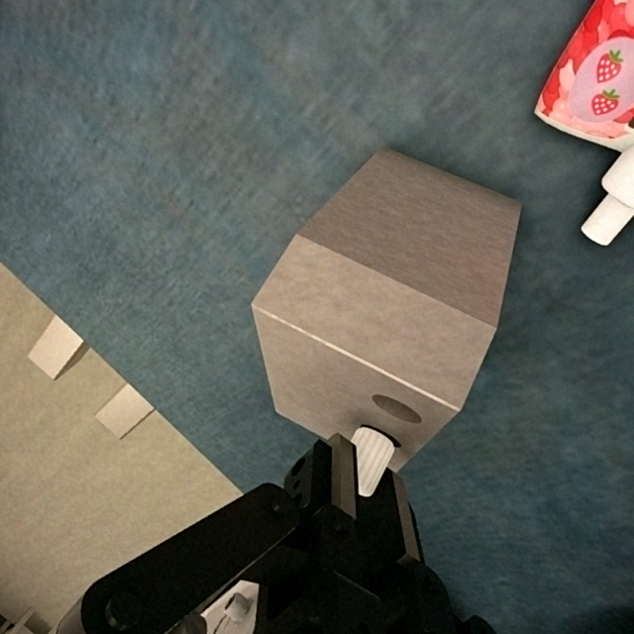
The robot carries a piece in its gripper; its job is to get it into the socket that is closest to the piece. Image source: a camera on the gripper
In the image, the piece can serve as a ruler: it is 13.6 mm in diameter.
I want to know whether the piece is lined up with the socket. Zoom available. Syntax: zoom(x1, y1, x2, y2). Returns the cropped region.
zoom(350, 410, 450, 510)
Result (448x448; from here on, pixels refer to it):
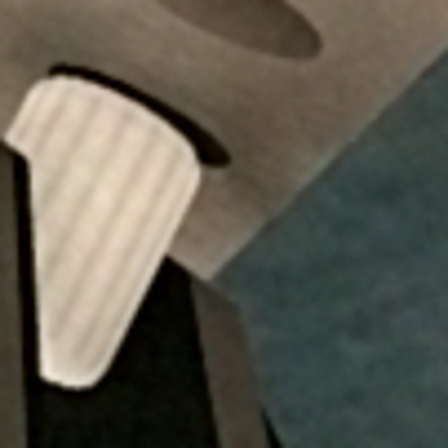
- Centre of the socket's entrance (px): [138, 116]
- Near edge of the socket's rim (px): [149, 94]
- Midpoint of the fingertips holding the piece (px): [1, 340]
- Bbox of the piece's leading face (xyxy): [40, 68, 205, 169]
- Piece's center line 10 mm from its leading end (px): [60, 240]
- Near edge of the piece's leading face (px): [133, 96]
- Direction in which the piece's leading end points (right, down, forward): [0.49, -0.78, 0.39]
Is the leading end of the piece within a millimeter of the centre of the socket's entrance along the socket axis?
Yes
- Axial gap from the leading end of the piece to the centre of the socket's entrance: 0.4 mm
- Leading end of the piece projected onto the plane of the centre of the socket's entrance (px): [124, 113]
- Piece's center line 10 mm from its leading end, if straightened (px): [61, 242]
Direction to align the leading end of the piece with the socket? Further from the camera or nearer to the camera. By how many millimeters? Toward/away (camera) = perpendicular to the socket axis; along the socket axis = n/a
1.4 mm nearer
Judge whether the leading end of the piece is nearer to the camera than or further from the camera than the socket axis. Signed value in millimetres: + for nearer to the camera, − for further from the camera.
-1.4
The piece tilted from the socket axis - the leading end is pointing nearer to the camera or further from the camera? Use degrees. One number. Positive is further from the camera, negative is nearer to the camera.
2
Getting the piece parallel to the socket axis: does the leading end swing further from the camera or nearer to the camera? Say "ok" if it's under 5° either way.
ok
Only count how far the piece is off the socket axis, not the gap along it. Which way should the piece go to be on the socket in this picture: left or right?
right
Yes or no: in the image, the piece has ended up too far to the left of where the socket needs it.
Yes
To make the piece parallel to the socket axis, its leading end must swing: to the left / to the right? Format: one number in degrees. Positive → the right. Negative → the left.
-1
